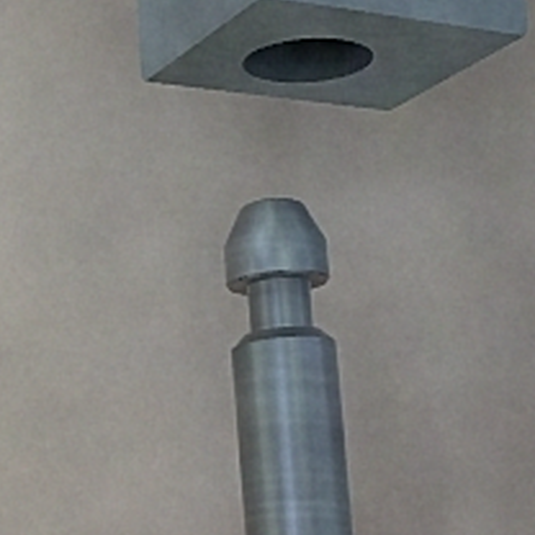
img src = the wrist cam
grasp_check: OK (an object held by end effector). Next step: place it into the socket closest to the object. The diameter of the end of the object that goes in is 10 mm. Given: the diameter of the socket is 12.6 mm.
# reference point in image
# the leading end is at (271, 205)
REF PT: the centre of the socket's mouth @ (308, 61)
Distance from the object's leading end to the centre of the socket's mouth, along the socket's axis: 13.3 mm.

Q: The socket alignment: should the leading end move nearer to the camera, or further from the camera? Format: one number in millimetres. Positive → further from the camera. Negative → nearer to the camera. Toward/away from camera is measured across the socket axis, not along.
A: -2.8
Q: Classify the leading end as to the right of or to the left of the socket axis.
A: Left
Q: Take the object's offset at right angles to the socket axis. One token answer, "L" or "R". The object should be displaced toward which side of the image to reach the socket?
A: R
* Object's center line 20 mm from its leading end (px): (289, 412)
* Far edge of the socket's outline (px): (308, 82)
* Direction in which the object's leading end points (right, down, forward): [-0.09, -0.97, 0.23]
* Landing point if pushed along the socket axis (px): (263, 73)
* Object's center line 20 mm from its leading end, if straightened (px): (284, 412)
